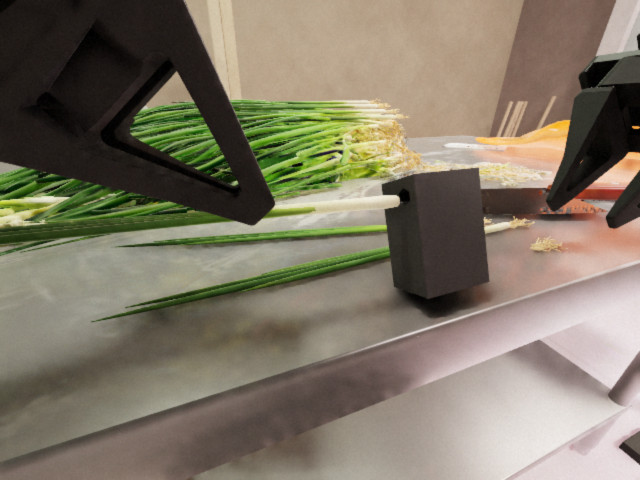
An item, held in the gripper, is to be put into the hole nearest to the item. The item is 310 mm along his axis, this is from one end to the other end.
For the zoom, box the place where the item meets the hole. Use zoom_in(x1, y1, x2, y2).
zoom_in(330, 160, 430, 260)
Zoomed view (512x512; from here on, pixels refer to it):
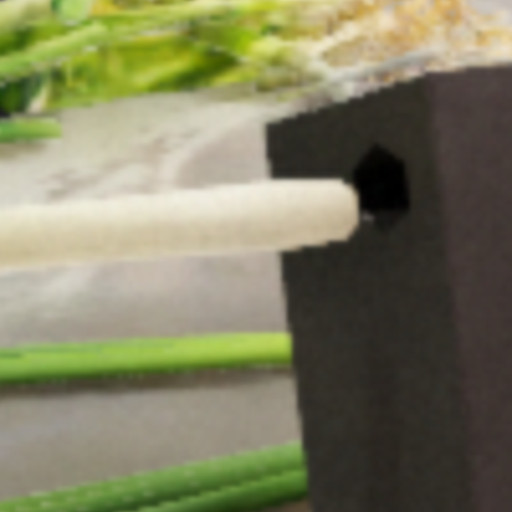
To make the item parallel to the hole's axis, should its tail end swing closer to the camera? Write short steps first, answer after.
Leading end at [354, 208]
20 mm back along its center line: [174, 224]
If it were straight, that would be at [180, 232]
The difference has a component of 5.7 px farther from the camera
At about 4.91 px/mm, that's 5.7 / 4.91 = 1.2 mm
Its tail end leans asin(1.2 / 20) = 3° that way, so its leading end points closer to the camera
So: yes
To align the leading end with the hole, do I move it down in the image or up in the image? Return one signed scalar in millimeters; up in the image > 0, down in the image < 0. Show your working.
Leading end at [354, 208], hole at [380, 189]
Gap along the axis ≈ 2.5 mm
Pushed straight in, it lands at [374, 206]
Its miss has a component of 16.1 px down in the image
Scale that way ≈ 9.85 px/mm
Offset = 16.1 / 9.85 = 1.6 mm
So: 1.6
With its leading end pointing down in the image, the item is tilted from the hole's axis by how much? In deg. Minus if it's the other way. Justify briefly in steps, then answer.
Leading end at [354, 208]
20 mm back along its center line: [174, 224]
If it were straight, that would be at [180, 232]
The difference has a component of 8.1 px up in the image
At about 10.26 px/mm, that's 8.1 / 10.26 = 0.8 mm
Its tail end leans asin(0.8 / 20) = 2° that way, so its leading end points down in the image
So: 2
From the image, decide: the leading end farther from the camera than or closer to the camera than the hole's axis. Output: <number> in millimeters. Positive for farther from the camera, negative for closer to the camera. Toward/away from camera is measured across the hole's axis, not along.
1.2
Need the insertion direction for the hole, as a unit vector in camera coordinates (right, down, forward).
[0.94, -0.16, 0.31]
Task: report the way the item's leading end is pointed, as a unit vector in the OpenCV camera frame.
[0.96, -0.12, 0.25]
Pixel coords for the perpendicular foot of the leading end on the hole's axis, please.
[360, 191]
